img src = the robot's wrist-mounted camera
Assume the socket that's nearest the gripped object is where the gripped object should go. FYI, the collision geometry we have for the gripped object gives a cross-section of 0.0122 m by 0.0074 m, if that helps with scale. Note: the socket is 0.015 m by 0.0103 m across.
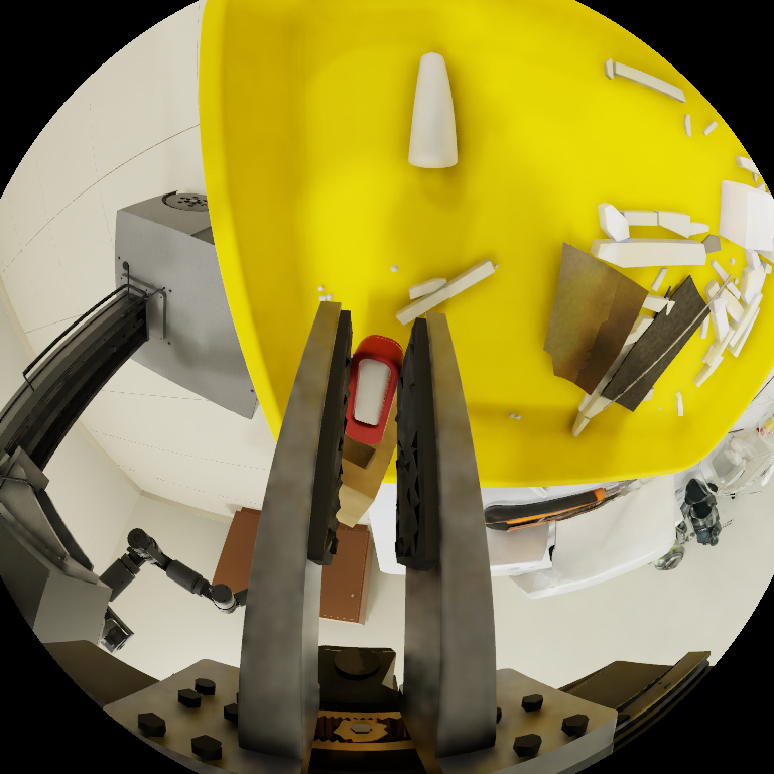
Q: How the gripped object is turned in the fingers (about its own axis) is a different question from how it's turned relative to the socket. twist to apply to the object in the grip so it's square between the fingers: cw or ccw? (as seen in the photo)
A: ccw
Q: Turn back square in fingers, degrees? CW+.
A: -14°
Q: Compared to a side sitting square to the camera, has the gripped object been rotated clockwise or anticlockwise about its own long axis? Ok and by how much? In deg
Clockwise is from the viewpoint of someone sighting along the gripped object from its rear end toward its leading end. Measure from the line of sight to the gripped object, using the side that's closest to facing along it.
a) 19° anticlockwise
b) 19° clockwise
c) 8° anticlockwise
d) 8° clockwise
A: d
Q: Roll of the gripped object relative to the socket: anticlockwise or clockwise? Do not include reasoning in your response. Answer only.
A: anticlockwise
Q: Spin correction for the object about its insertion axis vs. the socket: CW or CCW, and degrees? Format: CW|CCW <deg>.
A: CW 6
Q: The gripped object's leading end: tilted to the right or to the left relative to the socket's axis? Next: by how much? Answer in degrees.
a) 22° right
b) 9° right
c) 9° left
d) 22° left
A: b
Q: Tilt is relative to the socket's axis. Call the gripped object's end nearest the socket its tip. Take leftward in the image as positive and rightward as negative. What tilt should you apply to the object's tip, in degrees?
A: 9°
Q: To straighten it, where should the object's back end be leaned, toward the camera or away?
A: It should be leaned away from the camera.
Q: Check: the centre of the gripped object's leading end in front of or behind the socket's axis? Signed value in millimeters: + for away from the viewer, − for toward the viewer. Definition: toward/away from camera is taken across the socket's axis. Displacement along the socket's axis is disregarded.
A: -1.9
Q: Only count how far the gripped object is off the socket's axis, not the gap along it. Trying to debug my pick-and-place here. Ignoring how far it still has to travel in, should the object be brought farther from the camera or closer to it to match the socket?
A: Farther
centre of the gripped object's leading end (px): [364, 434]
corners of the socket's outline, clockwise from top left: [341, 432], [377, 450], [368, 470], [330, 451]
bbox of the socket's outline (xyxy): [330, 432, 377, 470]
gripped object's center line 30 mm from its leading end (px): [376, 370]
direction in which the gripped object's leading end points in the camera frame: [-0.16, 0.65, 0.74]
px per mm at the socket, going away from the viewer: 2.2
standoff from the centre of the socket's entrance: 13.6 mm
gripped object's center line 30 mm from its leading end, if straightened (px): [397, 367]
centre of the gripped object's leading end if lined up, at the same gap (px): [365, 429]
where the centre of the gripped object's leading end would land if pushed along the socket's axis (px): [353, 455]
